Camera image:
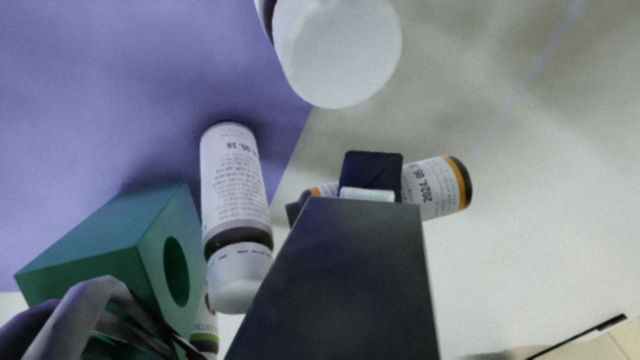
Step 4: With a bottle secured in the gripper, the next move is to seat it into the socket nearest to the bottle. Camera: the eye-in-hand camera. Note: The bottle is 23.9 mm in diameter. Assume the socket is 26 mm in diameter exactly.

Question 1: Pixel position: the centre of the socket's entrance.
(177, 271)
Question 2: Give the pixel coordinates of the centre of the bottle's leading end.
(289, 224)
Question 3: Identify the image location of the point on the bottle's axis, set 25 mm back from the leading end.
(351, 208)
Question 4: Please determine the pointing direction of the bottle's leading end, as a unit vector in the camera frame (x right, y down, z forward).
[-0.97, 0.23, -0.12]
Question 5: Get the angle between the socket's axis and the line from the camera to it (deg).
73
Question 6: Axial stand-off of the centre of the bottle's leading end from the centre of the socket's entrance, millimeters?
43.0 mm
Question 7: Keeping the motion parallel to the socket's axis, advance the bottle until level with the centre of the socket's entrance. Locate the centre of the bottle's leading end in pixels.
(175, 253)
